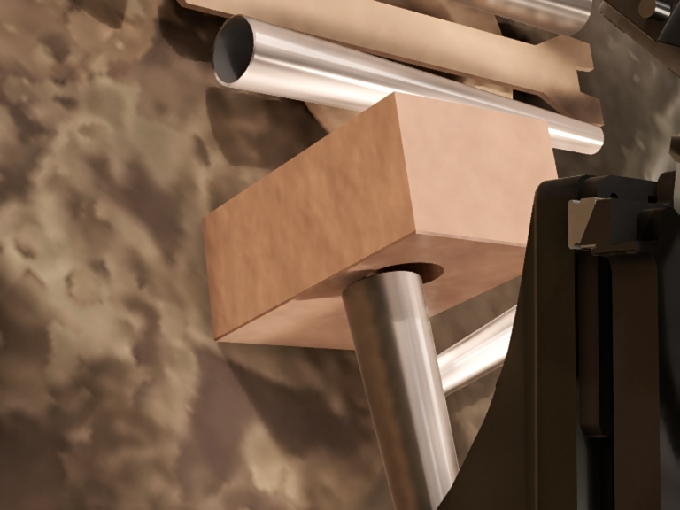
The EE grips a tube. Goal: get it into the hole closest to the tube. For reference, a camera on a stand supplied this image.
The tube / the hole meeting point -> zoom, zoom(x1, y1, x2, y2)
zoom(190, 170, 530, 510)
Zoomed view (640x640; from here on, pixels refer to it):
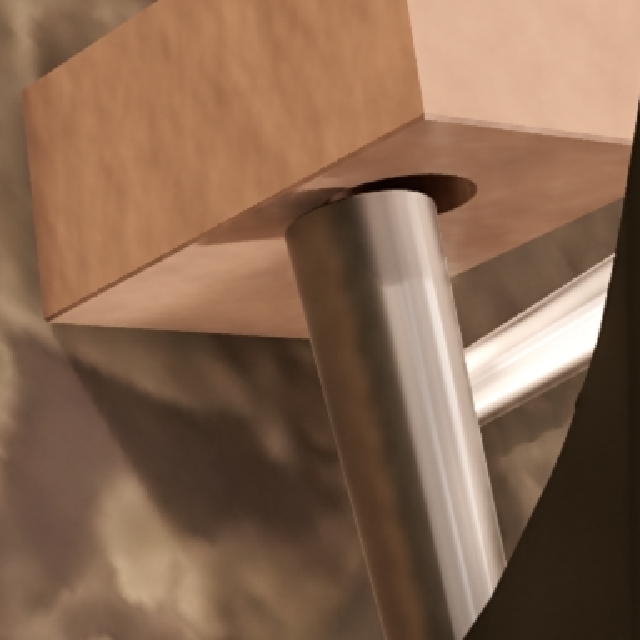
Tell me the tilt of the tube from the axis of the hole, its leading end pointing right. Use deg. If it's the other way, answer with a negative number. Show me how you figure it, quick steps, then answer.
Leading end at (358, 217)
50 mm back along its center line: (440, 578)
If it were straight, that would be at (412, 584)
The difference has a component of 27.9 px right
At about 7.75 px/mm, that's 27.9 / 7.75 = 3.6 mm
Its rear end leans asin(3.6 / 50) = 4° that way, so its leading end points left
Answer: -4
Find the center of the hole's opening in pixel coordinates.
(398, 200)
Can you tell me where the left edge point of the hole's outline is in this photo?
(319, 212)
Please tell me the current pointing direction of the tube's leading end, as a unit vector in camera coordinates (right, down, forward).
[-0.20, -0.92, 0.33]
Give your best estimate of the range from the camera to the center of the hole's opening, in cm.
37.9 cm
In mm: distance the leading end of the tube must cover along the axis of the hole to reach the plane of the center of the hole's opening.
1.5 mm
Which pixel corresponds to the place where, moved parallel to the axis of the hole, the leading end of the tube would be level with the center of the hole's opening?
(357, 207)
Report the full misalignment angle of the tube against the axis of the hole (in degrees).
4°
